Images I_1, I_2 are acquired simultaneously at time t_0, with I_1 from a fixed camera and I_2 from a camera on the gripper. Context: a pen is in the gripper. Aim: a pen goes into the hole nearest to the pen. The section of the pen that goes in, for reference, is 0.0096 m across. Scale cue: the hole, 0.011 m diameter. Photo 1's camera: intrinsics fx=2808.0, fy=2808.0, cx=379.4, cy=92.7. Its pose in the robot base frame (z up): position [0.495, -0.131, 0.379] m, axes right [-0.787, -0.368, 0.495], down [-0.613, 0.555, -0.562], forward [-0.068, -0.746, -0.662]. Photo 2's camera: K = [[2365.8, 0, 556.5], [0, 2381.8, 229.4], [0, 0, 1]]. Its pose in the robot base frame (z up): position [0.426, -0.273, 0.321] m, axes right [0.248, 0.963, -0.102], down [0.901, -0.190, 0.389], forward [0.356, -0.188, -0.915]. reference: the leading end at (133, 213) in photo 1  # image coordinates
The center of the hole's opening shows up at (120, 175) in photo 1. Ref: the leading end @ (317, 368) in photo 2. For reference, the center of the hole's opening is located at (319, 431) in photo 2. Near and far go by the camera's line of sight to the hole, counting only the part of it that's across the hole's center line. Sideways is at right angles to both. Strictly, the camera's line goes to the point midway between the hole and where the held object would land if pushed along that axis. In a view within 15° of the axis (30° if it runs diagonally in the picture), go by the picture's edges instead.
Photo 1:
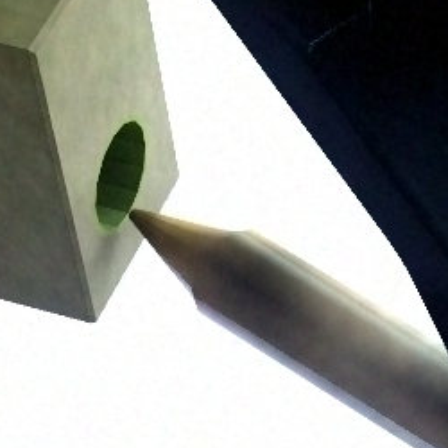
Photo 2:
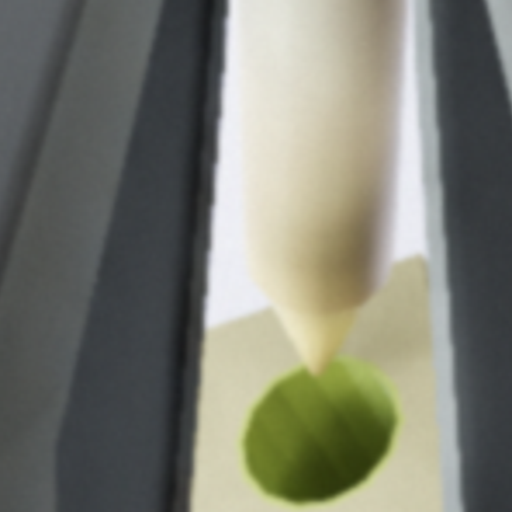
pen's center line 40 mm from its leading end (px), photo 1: (443, 404)
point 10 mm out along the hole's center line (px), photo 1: (215, 199)
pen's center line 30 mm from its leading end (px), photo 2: (320, 82)
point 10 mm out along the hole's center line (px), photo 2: (265, 355)
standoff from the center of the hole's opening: 1.2 mm
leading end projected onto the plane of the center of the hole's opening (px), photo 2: (323, 377)
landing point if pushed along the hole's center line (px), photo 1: (122, 211)
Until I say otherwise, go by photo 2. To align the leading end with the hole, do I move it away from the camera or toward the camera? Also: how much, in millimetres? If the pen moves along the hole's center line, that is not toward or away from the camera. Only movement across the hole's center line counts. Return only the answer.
toward, 3.6 mm
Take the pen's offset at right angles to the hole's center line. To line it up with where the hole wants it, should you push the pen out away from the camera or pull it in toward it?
Pull in
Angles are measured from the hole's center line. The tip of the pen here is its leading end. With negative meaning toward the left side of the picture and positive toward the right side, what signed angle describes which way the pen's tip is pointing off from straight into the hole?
-18.0°
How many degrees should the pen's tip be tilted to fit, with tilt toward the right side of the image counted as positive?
18.0°
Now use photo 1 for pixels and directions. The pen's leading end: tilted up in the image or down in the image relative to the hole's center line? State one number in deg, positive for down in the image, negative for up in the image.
-14.1
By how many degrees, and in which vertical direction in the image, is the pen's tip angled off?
14.1° up
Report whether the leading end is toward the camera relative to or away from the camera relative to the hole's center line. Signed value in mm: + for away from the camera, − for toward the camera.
+2.6
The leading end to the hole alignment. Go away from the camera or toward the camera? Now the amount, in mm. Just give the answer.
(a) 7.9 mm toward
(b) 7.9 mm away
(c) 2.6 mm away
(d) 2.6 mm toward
d
